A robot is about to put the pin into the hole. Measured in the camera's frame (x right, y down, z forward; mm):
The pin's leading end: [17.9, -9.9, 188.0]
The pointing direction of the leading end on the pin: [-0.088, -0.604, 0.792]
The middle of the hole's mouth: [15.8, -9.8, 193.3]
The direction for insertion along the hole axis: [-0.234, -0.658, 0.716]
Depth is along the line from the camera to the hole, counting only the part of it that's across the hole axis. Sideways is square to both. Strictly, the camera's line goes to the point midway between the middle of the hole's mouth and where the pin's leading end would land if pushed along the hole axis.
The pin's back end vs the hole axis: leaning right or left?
Left
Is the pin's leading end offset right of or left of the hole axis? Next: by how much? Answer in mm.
Right, 2.5 mm
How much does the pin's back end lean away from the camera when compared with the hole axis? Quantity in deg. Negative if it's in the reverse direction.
-8
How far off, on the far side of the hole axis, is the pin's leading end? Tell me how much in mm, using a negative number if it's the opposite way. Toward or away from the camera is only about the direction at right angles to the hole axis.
-2.9
